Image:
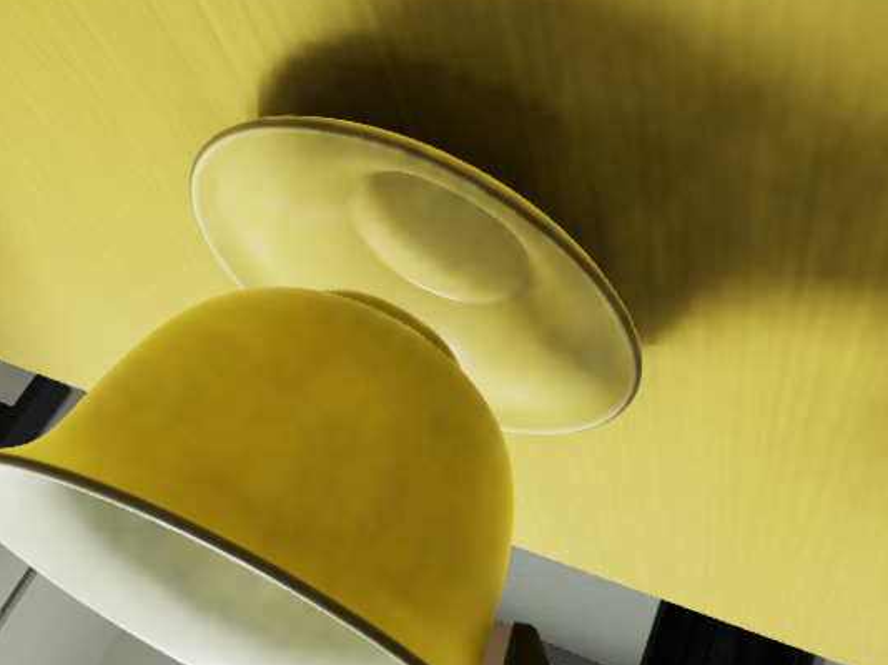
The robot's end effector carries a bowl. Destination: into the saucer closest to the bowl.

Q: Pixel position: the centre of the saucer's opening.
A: [402, 305]
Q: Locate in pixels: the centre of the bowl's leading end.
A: [379, 350]
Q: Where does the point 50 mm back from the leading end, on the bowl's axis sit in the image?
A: [243, 600]
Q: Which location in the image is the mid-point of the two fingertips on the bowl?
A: [483, 639]
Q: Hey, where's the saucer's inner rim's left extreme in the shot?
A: [196, 193]
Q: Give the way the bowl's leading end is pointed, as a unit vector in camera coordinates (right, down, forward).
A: [0.39, -0.75, 0.53]
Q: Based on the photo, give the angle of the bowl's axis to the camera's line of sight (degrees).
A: 60.7 degrees
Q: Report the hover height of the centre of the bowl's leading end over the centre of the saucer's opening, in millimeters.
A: 13.9 mm
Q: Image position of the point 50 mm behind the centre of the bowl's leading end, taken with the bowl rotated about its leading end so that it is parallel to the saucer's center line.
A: [240, 605]
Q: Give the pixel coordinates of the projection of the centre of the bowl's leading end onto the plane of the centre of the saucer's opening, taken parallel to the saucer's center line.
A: [411, 290]
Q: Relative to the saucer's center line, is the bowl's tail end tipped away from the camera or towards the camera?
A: Towards
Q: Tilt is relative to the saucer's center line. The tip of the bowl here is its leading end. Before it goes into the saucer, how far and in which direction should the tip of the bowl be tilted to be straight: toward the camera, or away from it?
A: 6.3° toward the camera
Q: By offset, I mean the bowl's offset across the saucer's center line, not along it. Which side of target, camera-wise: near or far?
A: Near.
